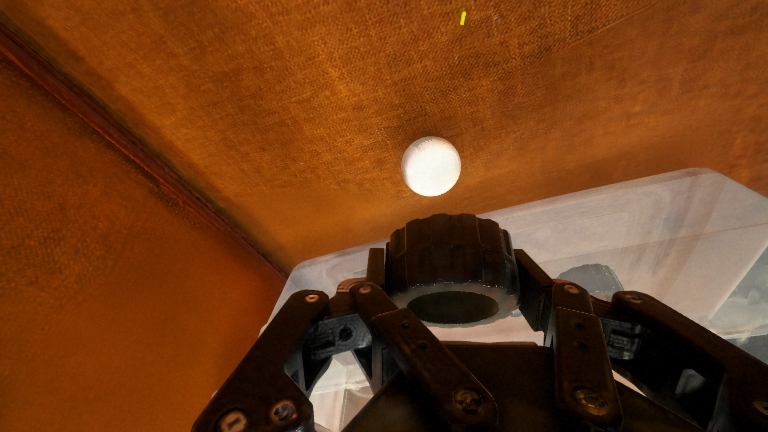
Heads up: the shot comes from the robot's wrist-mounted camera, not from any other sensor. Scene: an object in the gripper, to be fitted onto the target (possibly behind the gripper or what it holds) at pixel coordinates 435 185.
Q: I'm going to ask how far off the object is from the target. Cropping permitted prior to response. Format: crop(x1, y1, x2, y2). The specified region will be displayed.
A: crop(310, 140, 530, 360)
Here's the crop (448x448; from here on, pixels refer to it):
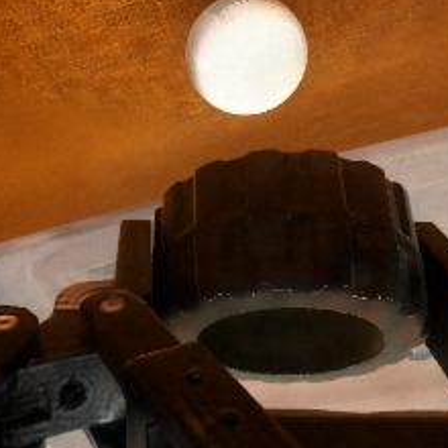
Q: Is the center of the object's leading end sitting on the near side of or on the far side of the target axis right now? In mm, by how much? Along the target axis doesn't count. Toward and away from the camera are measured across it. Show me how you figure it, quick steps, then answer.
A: Leading end at [278, 219], target at [255, 93]
Gap along the axis ≈ 42.6 mm
Pushed straight on, it lands at [249, 103]
Its miss has a component of 8.5 px to the far side
Scale that way ≈ 2.53 px/mm
Offset = 8.5 / 2.53 = 3.4 mm
Final answer: 3.4 mm to the far side
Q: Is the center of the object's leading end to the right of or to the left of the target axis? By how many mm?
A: 2.6 mm left
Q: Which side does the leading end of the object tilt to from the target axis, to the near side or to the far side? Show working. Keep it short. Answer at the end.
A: If it were straight, the object would be seen about 54° from end-on
It's seen about 59° from end-on
Its tail end leans 59 - 54 = 5° to the far side, so its leading end points to the near side
Final answer: Near side
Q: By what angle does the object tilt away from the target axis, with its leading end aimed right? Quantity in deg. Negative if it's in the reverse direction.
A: 8
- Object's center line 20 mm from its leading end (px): [284, 295]
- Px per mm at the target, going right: 3.6
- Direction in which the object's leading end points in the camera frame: [0.05, -0.81, 0.59]
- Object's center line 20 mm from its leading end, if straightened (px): [296, 289]
